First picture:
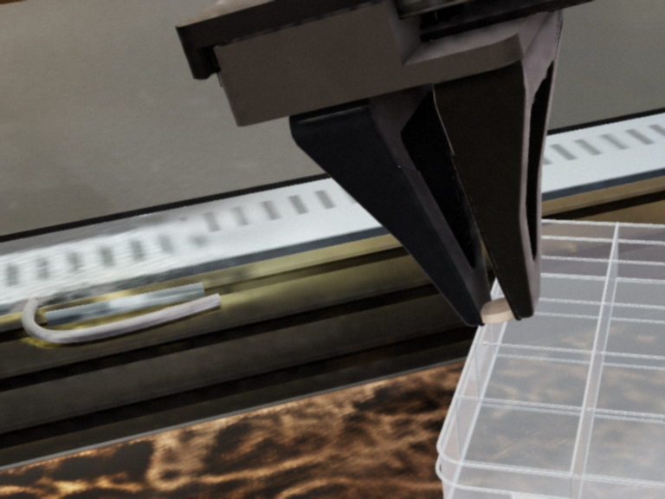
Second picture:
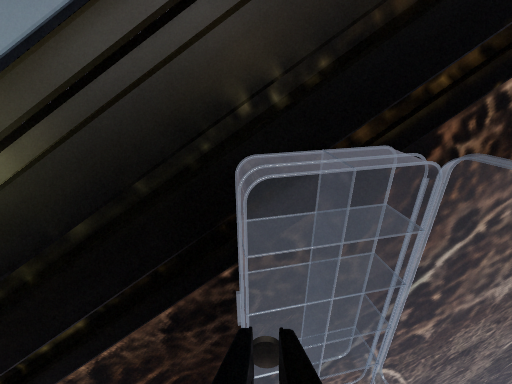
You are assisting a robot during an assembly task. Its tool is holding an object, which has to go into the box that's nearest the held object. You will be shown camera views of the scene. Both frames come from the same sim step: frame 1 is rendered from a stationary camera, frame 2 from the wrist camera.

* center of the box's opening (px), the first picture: (539, 322)
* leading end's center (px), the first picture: (502, 318)
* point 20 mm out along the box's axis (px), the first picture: (538, 256)
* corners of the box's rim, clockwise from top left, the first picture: (491, 297), (601, 304), (592, 351), (475, 342)
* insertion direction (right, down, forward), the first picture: [0.10, 0.89, 0.45]
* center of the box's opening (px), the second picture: (289, 330)
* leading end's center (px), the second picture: (266, 346)
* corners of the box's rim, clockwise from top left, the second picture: (249, 315), (330, 300), (323, 343), (250, 359)
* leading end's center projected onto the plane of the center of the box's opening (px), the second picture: (264, 340)
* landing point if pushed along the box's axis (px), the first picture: (503, 325)

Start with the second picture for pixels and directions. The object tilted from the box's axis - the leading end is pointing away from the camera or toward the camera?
away

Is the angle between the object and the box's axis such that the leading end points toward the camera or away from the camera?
away

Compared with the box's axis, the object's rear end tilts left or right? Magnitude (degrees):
left, 12.6°

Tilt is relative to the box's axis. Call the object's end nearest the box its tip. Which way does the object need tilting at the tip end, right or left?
Left
